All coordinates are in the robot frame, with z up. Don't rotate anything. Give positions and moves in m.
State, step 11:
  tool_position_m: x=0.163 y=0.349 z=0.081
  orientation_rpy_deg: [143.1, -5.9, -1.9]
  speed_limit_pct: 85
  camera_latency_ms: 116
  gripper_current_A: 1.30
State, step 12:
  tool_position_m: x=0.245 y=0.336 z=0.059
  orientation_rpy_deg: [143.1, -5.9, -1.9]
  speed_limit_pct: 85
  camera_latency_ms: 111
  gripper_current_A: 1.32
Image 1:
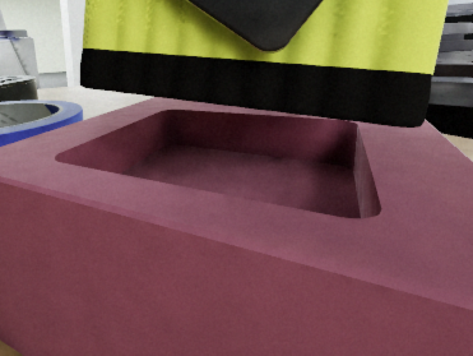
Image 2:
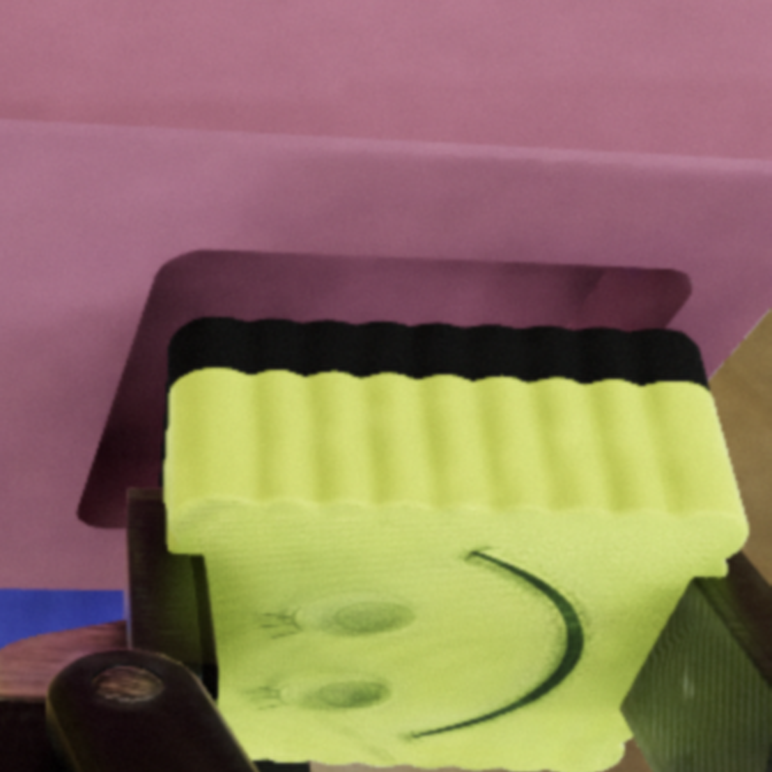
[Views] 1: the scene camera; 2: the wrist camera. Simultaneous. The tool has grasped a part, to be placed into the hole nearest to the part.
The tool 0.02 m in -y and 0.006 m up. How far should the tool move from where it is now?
x=0.000 y=-0.020 z=0.006
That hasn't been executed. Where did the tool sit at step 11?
x=0.163 y=0.349 z=0.081
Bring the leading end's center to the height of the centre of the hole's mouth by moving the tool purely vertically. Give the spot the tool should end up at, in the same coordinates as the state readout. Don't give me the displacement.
x=0.245 y=0.336 z=0.049
